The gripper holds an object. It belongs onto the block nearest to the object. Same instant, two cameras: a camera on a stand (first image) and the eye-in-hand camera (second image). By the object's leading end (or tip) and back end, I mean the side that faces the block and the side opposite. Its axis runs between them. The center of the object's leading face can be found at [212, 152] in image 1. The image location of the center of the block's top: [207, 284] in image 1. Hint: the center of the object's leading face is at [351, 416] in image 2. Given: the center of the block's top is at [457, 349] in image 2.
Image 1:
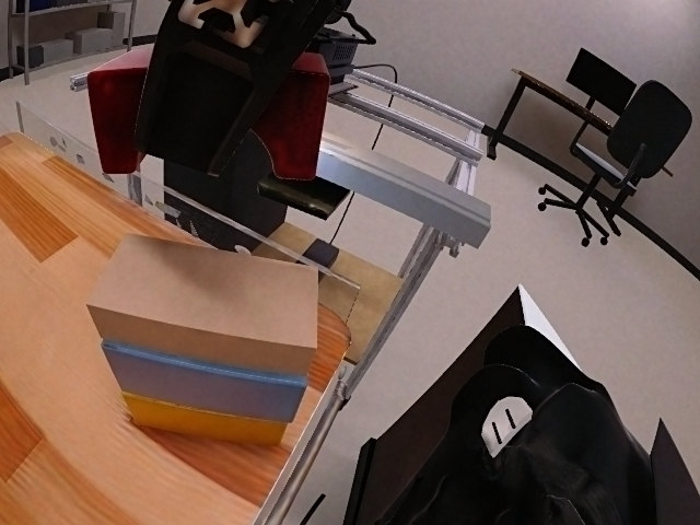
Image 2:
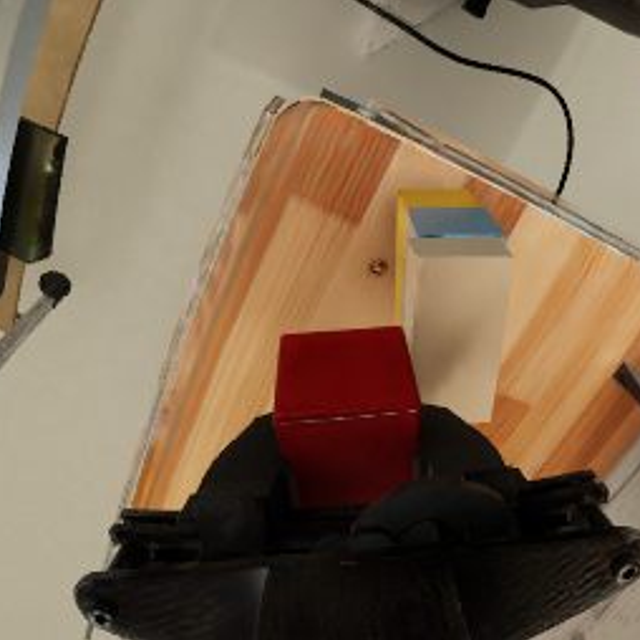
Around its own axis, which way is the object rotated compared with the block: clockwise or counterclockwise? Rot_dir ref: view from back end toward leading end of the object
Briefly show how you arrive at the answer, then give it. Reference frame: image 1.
Across its leading end, its midline runs from [120, 152] to [313, 158]
Matched to the block, that would run from [123, 148] to [313, 162]
So it's rolled about 5° counterclockwise
Final answer: counterclockwise
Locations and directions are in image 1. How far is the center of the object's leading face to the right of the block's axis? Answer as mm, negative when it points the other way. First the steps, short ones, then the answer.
Leading end at [212, 152], block at [207, 284]
Gap along the axis ≈ 21.1 mm
Pushed straight on, it lands at [208, 209]
Its miss has a component of 0.9 px left
Scale that way ≈ 3.32 px/mm
Offset = 0.9 / 3.32 = 0.3 mm
Final answer: -0.3
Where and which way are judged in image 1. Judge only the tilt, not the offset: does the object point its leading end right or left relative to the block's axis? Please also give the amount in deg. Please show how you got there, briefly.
Leading end at [212, 152]
10 mm back along its center line: [212, 121]
If it were straight, that would be at [215, 121]
The difference has a component of 3.6 px left
At about 3.45 px/mm, that's 3.6 / 3.45 = 1.0 mm
Its back end leans asin(1.0 / 10) = 6° that way, so its leading end points right
Final answer: 6 deg right
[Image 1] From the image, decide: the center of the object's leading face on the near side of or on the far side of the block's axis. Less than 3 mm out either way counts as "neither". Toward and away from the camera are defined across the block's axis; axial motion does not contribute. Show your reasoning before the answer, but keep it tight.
Image 1: leading end at [212, 152], block at [207, 284]
Image 2: leading end at [351, 416], block at [457, 349]
Let g be the gap along the axis, d the offset away from image 1's camera, and s the offset to the right in image 1
s ≈ -0.3 mm
In image 1 it looks 38.8 mm out along the axis: 0.68 g + 0.73 d = 38.8
In image 2 it looks -33.0 mm across the axis (right is positive): -0.99 d + 0.15 s = -33.0
Solving: g = 21.3 mm, d = 33.3 mm
Final answer: far side
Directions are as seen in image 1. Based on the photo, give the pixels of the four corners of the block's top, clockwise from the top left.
[126, 231], [319, 266], [318, 349], [83, 304]
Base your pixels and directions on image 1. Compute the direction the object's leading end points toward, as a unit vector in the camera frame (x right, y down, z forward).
[-0.19, 0.72, 0.66]
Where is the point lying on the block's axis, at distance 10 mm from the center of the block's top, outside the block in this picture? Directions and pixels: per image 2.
[463, 367]
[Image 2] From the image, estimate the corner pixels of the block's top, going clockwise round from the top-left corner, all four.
[414, 256], [516, 256], [491, 423], [404, 427]
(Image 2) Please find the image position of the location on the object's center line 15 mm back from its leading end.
[354, 458]
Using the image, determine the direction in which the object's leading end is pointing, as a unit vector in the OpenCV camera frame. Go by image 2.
[-0.08, -0.45, 0.89]
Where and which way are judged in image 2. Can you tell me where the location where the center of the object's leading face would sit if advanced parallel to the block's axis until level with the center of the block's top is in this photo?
[349, 373]
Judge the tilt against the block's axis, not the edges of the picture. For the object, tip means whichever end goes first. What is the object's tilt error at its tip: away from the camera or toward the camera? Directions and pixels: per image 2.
The tip is off by 6° toward the camera.
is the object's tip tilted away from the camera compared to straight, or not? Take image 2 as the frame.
no
